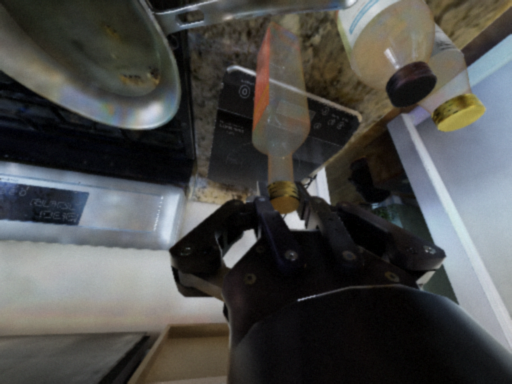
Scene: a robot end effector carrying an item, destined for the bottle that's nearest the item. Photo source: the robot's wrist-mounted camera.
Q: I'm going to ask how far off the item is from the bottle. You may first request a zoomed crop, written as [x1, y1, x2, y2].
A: [230, 130, 330, 230]
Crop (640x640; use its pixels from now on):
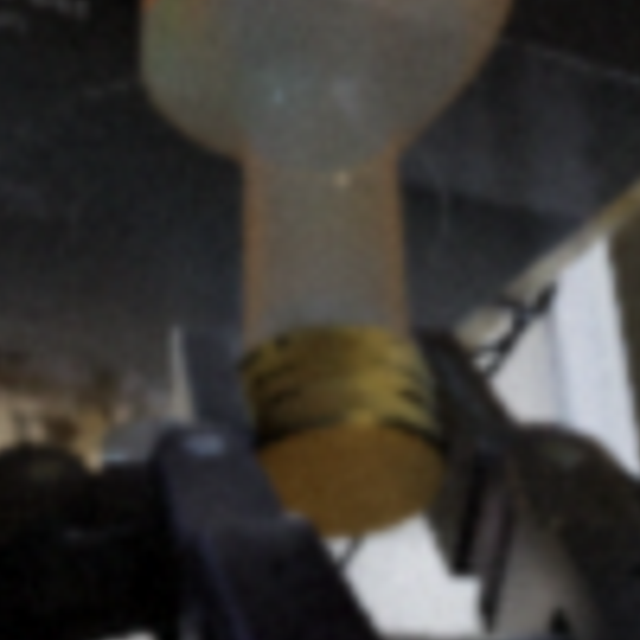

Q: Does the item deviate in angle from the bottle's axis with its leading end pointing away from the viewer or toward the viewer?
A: away

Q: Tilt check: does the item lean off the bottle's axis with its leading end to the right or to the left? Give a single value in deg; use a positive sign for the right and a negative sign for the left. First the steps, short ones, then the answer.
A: Leading end at (324, 393)
10 mm back along its center line: (332, 448)
If it were straight, that would be at (325, 456)
The difference has a component of 6.9 px to the right
At about 7.11 px/mm, that's 6.9 / 7.11 = 1.0 mm
Its rear end leans asin(1.0 / 10) = 6° that way, so its leading end points to the left
Answer: -6

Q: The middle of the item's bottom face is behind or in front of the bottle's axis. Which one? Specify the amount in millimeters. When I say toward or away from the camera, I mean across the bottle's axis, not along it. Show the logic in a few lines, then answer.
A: Leading end at (324, 393), bottle at (325, 359)
Gap along the axis ≈ 6.4 mm
Pushed straight on, it lands at (323, 354)
Its miss has a component of 5.4 px toward the viewer
Scale that way ≈ 3.09 px/mm
Offset = 5.4 / 3.09 = 1.7 mm
Answer: 1.7 mm in front
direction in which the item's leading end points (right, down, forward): [-0.03, -0.78, 0.62]
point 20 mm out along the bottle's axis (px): (328, 483)
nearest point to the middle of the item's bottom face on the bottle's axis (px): (326, 398)
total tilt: 13°
